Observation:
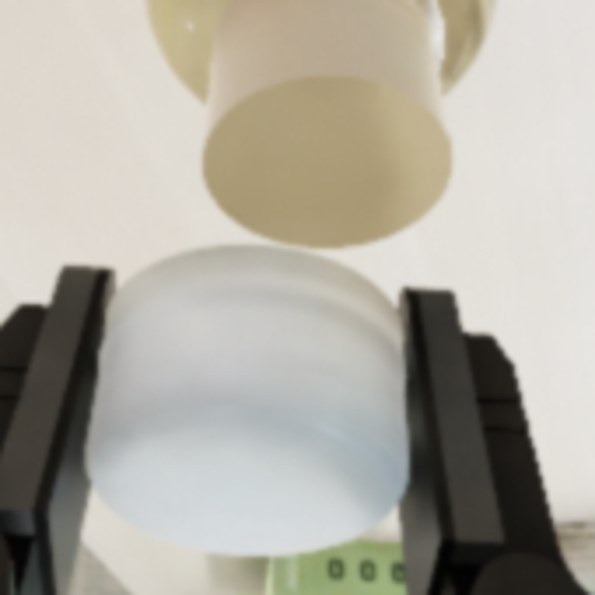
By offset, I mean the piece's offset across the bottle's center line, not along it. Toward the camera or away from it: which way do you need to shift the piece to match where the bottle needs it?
Toward

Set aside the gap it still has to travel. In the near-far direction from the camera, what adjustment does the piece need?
Move it nearer the camera.

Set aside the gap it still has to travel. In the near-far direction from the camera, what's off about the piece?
It's too far from the camera.

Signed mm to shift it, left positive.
-10.2 mm

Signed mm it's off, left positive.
10.2 mm
